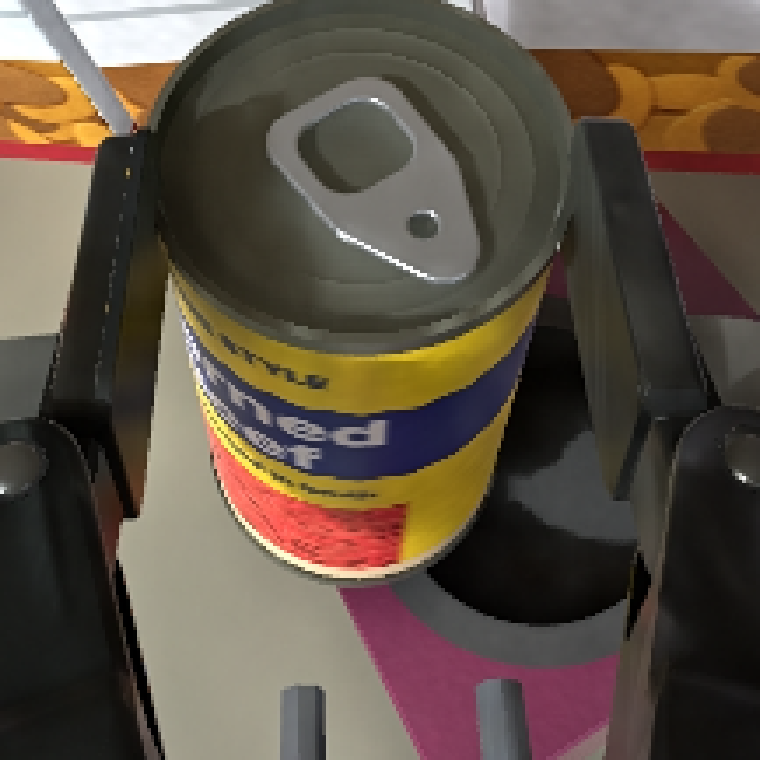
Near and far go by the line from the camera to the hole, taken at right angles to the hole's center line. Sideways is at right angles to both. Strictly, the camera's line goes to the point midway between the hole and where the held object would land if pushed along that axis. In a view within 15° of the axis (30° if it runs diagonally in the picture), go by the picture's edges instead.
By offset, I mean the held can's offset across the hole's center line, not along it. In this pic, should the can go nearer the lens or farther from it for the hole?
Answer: Nearer
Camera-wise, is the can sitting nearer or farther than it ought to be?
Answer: farther
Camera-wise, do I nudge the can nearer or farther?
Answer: nearer
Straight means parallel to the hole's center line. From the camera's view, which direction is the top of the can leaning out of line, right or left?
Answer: Right
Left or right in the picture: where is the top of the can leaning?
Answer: Right
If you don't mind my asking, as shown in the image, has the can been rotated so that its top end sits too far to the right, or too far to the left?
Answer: Its top end sits 13° too far to the right.
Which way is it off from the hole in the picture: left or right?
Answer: Left
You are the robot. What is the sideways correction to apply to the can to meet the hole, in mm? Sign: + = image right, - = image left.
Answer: +27.2 mm
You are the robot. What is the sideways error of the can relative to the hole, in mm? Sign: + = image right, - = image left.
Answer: -27.2 mm
